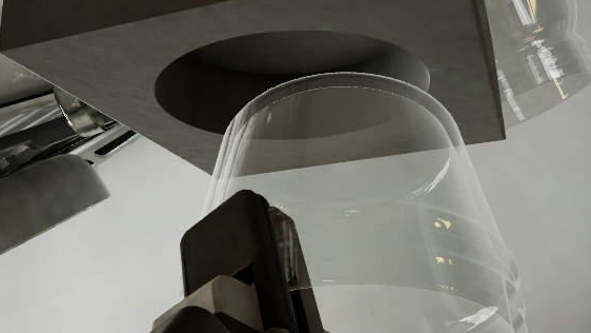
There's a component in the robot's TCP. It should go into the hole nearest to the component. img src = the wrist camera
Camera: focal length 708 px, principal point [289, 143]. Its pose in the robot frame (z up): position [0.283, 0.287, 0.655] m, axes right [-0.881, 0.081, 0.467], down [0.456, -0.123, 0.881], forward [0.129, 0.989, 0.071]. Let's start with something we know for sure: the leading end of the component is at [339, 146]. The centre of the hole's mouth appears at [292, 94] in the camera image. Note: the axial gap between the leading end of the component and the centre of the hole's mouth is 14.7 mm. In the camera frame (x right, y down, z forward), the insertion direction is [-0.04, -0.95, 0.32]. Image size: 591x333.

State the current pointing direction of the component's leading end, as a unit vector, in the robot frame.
[-0.29, 0.70, -0.65]
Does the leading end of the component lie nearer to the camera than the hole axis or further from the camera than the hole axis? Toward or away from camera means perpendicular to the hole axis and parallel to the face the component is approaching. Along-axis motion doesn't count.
Further
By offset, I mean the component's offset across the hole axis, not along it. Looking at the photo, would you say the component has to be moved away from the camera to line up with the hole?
No
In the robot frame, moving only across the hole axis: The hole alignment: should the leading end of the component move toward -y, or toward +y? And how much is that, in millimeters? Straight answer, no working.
5.7 mm -y
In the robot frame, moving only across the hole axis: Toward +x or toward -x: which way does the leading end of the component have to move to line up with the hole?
+x
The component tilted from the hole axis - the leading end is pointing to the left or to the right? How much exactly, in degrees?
1° right
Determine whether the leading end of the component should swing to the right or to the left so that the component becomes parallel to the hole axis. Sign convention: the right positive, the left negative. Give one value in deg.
-1
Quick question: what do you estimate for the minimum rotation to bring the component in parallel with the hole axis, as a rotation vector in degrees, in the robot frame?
[-17, 0, 7]
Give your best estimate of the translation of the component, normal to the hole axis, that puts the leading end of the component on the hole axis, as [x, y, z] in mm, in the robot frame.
[10.4, -5.7, -7.5]
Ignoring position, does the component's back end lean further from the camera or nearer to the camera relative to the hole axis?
Nearer
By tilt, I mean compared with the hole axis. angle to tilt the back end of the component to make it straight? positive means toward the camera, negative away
-19°
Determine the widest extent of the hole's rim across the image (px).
276
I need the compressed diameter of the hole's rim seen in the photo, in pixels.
109
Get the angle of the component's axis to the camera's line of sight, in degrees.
53
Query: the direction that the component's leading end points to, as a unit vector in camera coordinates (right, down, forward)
[0.00, -0.79, 0.61]
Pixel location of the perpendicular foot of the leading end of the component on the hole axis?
[294, 142]
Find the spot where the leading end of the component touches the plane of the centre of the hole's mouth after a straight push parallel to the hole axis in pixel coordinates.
[336, 99]
